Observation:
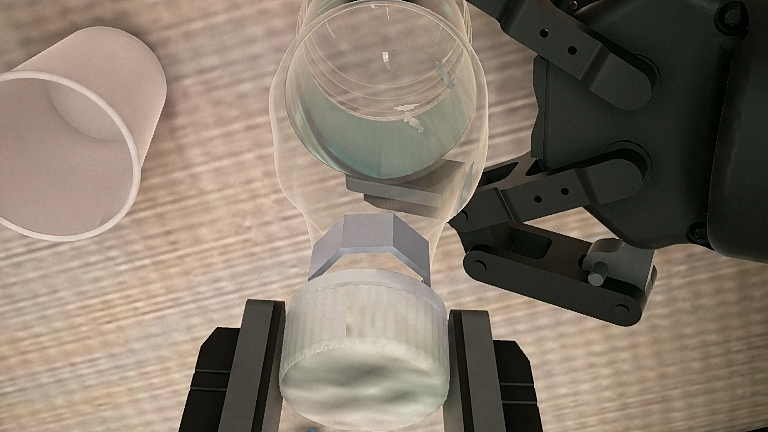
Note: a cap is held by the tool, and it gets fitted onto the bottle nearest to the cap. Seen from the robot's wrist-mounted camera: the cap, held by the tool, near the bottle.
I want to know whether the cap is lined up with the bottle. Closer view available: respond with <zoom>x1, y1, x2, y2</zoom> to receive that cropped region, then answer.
<zoom>260, 160, 520, 420</zoom>
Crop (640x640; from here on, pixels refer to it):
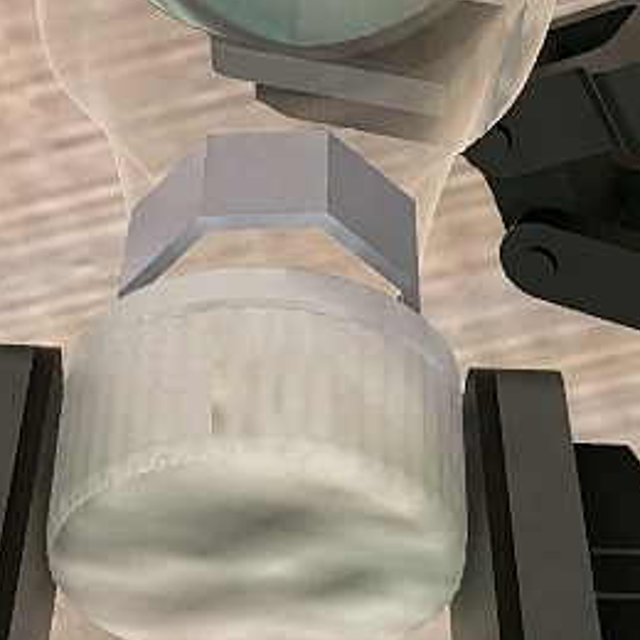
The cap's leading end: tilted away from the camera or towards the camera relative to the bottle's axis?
towards
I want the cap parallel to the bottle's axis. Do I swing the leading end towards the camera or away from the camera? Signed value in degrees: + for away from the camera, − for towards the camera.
19
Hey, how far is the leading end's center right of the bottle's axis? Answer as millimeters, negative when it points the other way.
-1
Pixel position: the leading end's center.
(262, 387)
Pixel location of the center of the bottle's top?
(271, 343)
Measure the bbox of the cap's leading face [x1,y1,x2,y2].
[64, 265, 459, 493]
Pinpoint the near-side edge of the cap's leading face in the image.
(269, 264)
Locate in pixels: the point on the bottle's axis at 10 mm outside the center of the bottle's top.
(268, 416)
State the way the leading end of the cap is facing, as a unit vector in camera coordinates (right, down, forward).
[0.02, -0.75, 0.66]
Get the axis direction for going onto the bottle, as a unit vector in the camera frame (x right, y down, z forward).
[0.01, -0.49, 0.87]
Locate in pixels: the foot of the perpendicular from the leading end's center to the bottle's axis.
(269, 387)
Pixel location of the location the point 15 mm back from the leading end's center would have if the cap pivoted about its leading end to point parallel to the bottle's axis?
(256, 508)
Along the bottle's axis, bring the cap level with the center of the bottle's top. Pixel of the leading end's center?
(265, 342)
